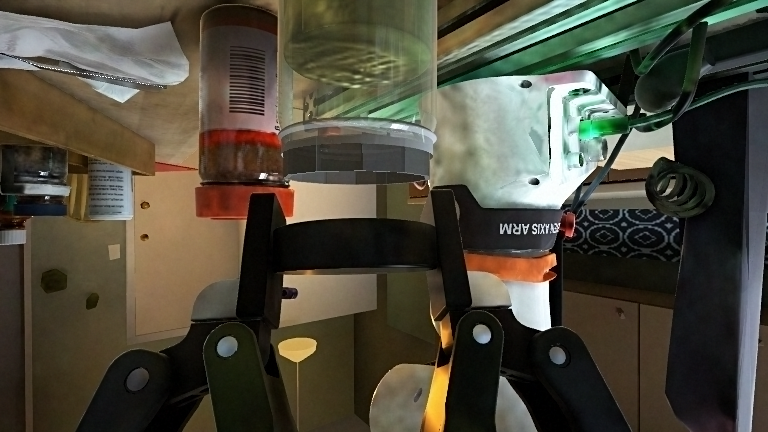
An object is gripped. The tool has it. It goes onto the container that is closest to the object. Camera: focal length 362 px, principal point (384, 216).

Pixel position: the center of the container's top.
(357, 179)
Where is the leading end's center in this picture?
(356, 232)
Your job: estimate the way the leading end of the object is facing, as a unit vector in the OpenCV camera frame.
[-0.03, -0.98, 0.18]
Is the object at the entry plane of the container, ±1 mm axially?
No
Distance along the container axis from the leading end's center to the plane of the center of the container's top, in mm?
16 mm
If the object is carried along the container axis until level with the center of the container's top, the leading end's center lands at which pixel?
(356, 180)
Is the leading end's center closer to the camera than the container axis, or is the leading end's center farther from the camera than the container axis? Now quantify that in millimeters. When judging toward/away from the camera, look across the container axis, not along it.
Unclear from this view: somewhere between 2 mm farther and 16 mm farther. I'd look again from closer, or from another side.
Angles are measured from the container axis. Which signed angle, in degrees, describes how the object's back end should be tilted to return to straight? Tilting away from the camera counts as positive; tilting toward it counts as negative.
+11.0°
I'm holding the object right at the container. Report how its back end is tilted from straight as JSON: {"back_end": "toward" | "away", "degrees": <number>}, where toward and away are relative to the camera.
{"back_end": "toward", "degrees": 11.0}
